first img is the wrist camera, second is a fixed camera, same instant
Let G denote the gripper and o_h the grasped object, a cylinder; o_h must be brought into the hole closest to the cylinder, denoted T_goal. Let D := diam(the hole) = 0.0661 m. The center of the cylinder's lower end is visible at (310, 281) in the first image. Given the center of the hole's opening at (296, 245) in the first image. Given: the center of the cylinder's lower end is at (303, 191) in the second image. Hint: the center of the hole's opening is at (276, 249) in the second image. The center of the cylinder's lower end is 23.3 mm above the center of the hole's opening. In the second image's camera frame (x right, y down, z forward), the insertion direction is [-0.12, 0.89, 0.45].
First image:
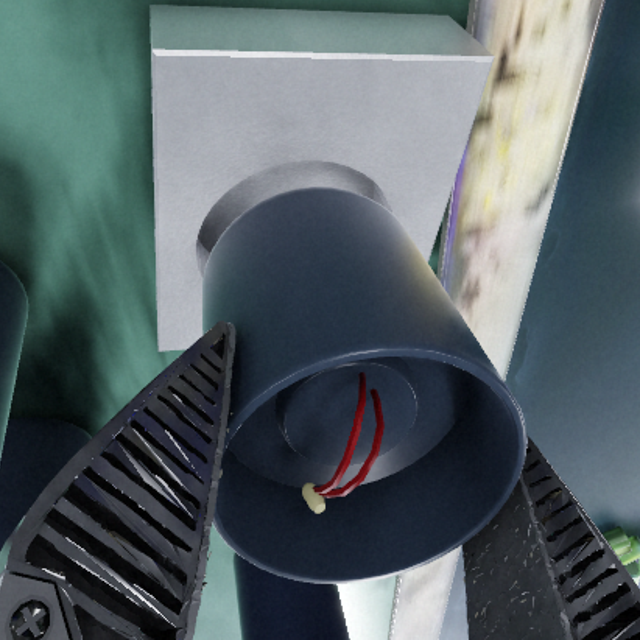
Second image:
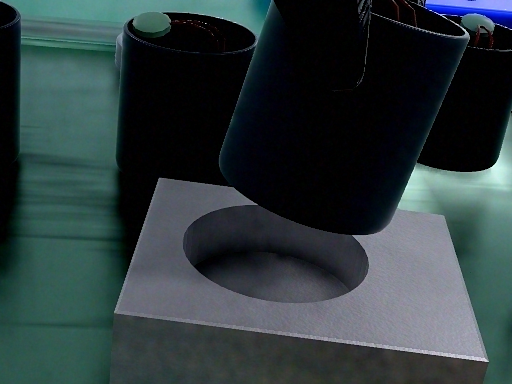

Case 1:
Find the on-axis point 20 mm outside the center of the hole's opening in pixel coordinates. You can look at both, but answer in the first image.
(310, 288)

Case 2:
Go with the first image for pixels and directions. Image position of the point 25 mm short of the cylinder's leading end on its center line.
(326, 335)

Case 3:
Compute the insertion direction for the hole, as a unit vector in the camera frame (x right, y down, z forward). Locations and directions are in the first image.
[-0.18, -0.59, 0.79]

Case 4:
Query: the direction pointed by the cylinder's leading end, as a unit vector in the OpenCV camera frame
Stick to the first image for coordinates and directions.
[-0.12, -0.42, 0.90]

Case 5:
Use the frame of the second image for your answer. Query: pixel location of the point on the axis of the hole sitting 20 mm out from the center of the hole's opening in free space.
(284, 199)

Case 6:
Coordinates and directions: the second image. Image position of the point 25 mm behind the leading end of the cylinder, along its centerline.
(328, 125)

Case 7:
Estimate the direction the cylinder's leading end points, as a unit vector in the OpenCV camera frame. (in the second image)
[-0.32, 0.88, 0.36]

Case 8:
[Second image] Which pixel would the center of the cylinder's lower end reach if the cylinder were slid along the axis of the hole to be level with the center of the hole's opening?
(293, 249)

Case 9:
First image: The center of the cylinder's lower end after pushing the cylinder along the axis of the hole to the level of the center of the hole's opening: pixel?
(294, 230)

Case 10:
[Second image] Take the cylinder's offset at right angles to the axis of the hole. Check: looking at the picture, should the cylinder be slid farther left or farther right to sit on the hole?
Farther left

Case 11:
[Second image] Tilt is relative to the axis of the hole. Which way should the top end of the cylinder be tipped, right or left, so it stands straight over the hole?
It should be tipped left.

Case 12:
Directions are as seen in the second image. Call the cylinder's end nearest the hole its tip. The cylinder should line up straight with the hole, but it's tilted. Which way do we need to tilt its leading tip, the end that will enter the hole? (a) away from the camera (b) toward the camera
a

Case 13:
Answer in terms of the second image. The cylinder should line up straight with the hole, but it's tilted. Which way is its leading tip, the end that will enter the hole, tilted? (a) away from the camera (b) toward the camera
b

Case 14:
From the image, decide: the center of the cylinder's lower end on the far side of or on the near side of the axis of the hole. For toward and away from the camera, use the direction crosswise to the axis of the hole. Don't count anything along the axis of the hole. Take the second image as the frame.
far side

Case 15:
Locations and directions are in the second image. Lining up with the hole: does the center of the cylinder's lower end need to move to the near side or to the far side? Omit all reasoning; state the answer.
near side
